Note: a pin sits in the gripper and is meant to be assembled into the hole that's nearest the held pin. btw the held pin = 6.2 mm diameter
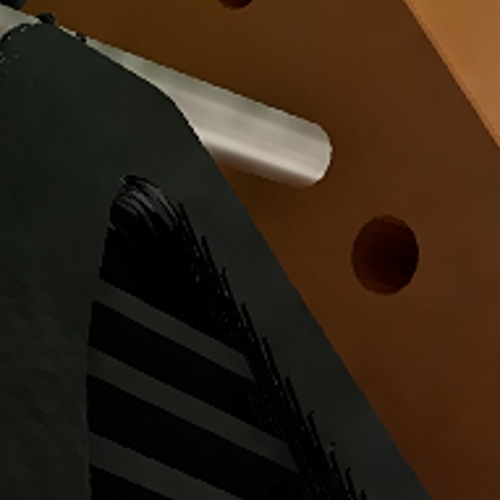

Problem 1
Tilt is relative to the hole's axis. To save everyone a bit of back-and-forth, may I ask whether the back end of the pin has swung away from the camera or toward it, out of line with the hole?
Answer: Toward

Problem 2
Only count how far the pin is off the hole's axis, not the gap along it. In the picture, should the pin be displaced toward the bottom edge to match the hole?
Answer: Yes

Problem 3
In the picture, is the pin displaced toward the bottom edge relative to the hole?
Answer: No

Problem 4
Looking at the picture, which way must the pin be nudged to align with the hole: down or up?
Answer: Down
